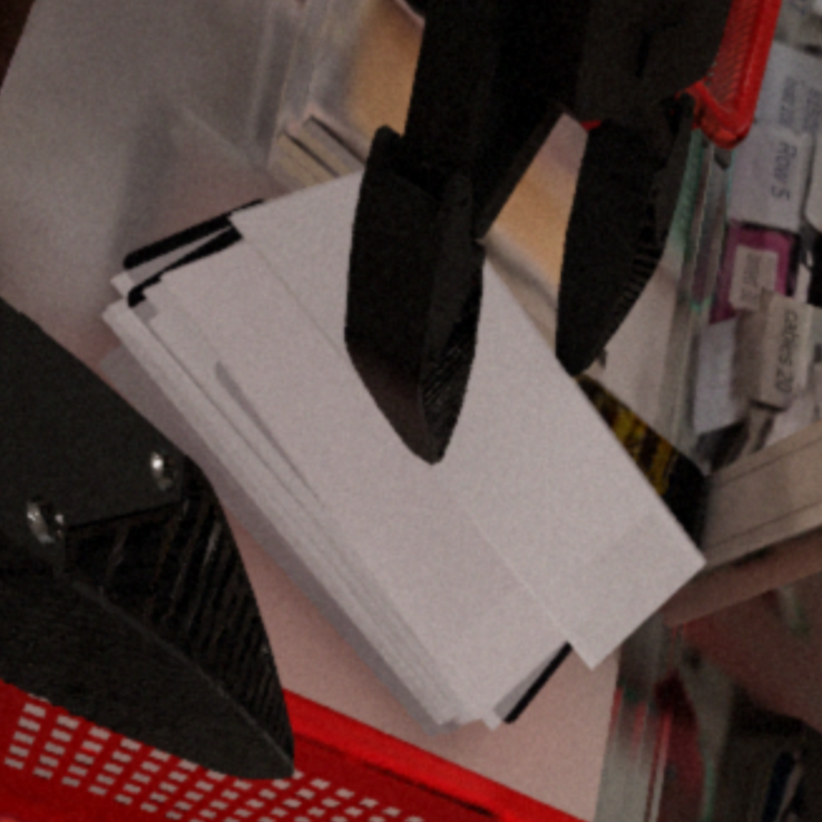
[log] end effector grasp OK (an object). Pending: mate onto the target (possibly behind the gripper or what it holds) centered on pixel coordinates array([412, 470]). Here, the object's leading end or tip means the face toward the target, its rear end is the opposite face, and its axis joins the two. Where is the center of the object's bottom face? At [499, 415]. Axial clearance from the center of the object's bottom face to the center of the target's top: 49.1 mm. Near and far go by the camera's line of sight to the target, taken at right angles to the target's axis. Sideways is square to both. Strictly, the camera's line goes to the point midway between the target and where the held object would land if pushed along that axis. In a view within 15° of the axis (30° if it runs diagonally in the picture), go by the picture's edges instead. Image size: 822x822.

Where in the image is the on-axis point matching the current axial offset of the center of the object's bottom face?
[488, 419]

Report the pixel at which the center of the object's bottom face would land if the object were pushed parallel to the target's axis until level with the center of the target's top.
[423, 466]

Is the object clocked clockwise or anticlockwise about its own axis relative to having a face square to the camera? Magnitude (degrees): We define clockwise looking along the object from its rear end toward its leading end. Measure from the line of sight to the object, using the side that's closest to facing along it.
Clockwise, 11°

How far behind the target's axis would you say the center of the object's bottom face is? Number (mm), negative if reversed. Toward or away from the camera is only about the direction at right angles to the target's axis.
6.1

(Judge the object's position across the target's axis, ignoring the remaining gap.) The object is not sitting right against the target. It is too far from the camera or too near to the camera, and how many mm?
Too far from the camera, by 6.1 mm.

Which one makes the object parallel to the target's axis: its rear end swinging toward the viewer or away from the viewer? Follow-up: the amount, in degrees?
0°

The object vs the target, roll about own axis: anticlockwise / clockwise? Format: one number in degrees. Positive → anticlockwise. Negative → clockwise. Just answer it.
-1

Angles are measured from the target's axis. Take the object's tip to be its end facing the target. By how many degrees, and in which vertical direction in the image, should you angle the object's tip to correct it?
10° up

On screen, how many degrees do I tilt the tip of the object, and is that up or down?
10°, up
